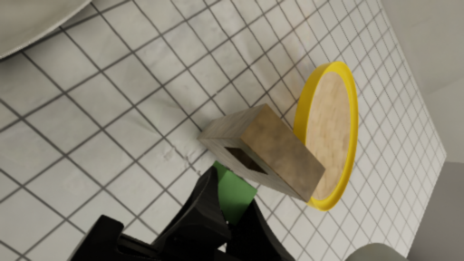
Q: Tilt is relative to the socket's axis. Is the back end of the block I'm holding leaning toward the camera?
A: No.

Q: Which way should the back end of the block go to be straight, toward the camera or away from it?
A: Toward the camera, by 9°.
